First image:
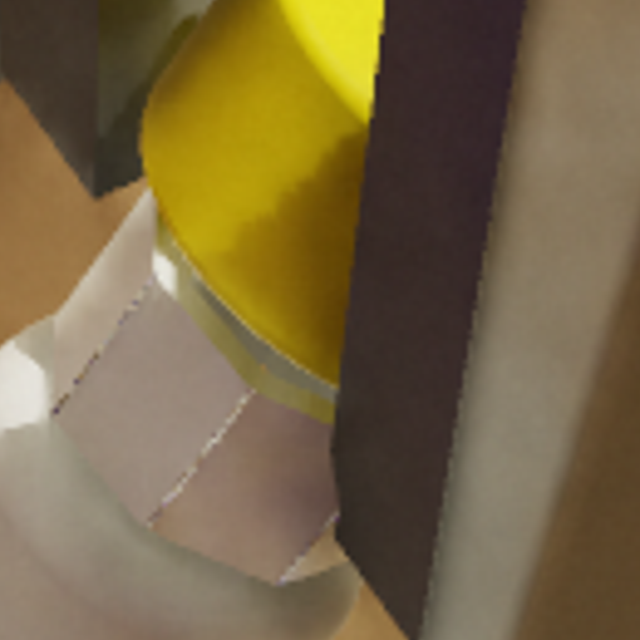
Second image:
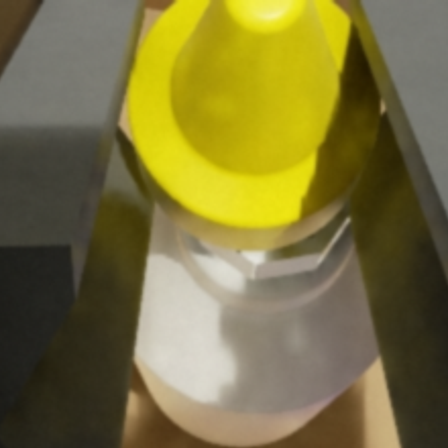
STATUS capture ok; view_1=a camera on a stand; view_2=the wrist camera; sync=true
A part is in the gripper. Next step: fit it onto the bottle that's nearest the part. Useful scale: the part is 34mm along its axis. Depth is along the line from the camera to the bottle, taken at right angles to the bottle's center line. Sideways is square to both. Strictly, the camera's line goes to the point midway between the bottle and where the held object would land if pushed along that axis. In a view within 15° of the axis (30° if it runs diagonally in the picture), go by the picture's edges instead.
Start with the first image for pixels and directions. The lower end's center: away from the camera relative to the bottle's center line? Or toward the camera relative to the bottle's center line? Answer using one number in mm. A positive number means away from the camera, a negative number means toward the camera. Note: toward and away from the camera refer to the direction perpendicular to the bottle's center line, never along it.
3.9
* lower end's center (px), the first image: (353,245)
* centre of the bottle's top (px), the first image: (316,297)
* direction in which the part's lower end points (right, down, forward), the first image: [-0.53, 0.62, 0.58]
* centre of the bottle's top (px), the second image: (274,177)
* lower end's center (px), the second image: (250,137)
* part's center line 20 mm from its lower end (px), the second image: (258,62)
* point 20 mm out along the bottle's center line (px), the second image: (287,108)
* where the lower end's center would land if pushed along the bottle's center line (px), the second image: (250,139)
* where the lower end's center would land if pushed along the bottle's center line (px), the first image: (347,254)
